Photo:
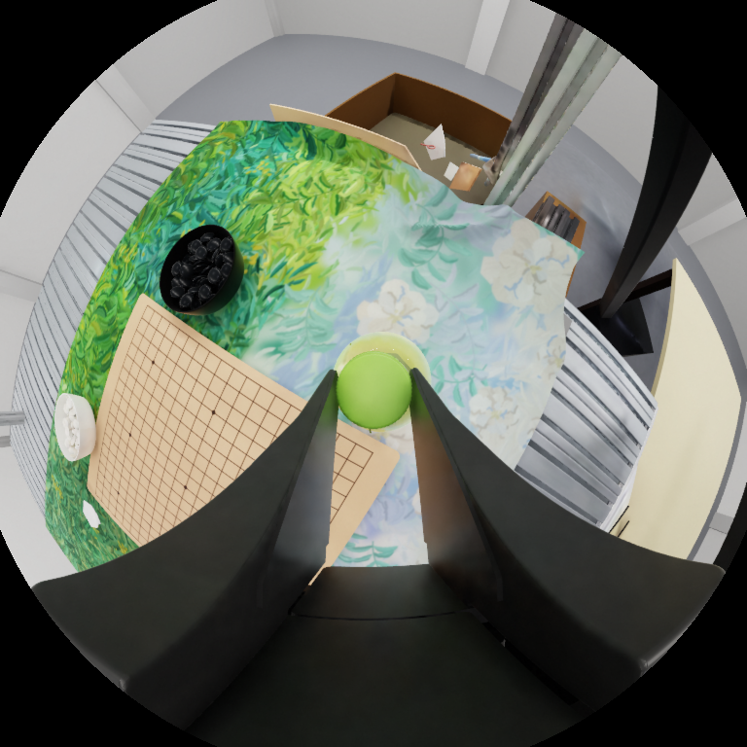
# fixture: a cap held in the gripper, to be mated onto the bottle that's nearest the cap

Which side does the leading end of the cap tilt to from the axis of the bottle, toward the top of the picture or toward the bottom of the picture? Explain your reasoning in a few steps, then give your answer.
Leading end at (374, 388)
10 mm back along its center line: (374, 389)
If it were straight, that would be at (374, 388)
The difference has a component of 1.8 px toward the bottom of the picture
At about 2.43 px/mm, that's 1.8 / 2.43 = 0.7 mm
Its tail end leans asin(0.7 / 10) = 4° that way, so its leading end points toward the top of the picture
Final answer: Up
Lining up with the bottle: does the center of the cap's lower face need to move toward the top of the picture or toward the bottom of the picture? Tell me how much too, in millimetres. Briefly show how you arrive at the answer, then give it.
Leading end at (374, 388), bottle at (384, 379)
Gap along the axis ≈ 2.7 mm
Pushed straight on, it lands at (374, 388)
Its miss has a component of 8.2 px toward the bottom of the picture
Scale that way ≈ 2.19 px/mm
Offset = 8.2 / 2.19 = 3.7 mm
Final answer: Up, 3.7 mm
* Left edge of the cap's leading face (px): (337, 388)
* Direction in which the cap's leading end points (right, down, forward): [-0.01, -0.02, 1.00]
